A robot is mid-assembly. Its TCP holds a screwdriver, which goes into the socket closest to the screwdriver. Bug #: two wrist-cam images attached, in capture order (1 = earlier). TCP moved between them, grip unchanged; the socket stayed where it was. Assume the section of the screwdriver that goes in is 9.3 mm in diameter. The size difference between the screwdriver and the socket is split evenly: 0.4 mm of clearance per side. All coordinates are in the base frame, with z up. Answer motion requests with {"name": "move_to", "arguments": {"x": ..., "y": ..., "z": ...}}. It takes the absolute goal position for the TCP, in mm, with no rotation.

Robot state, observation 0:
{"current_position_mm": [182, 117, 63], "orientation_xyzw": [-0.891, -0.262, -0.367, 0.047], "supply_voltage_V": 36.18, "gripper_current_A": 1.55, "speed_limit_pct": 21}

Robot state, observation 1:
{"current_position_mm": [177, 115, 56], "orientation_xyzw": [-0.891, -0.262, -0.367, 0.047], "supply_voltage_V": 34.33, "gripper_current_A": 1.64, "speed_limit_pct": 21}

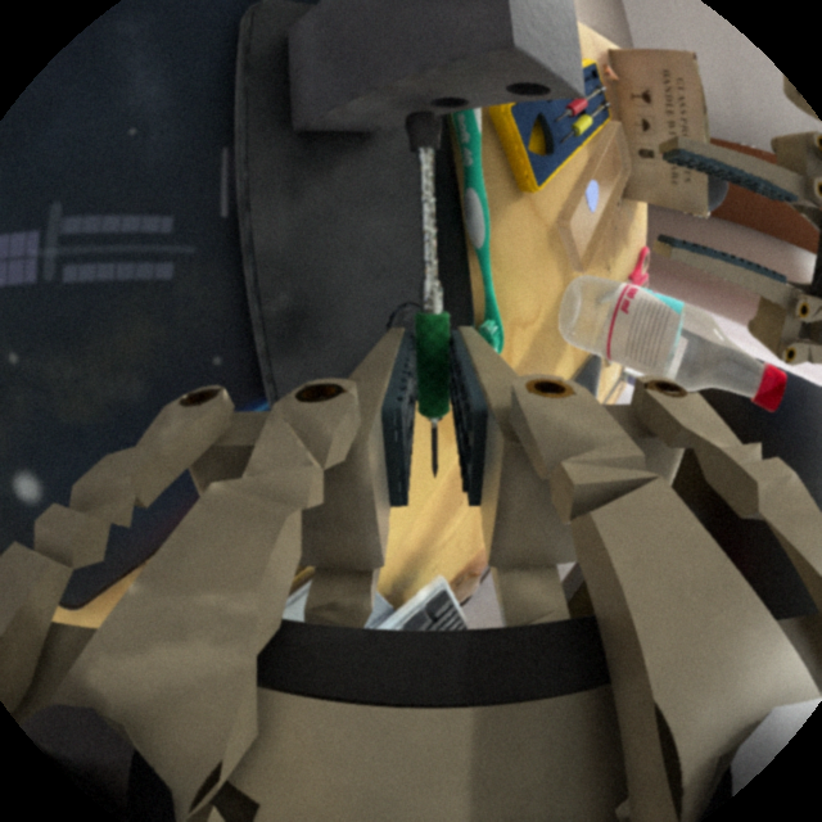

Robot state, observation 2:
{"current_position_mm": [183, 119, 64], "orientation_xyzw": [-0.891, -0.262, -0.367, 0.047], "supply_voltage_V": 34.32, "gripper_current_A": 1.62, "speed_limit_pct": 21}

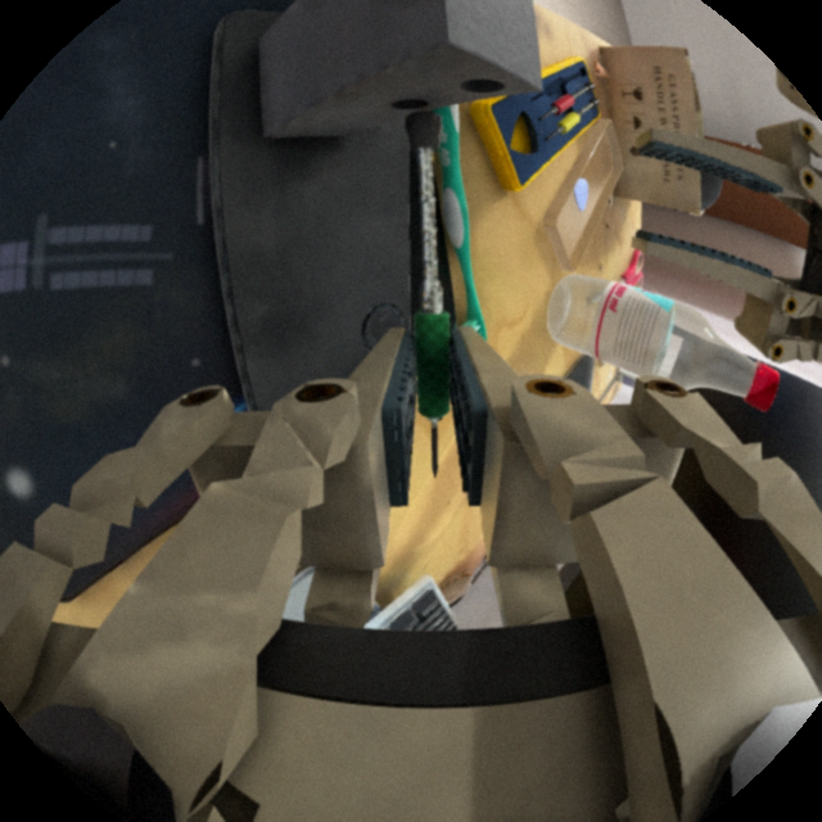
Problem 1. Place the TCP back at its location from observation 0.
{"name": "move_to", "arguments": {"x": 182, "y": 117, "z": 63}}
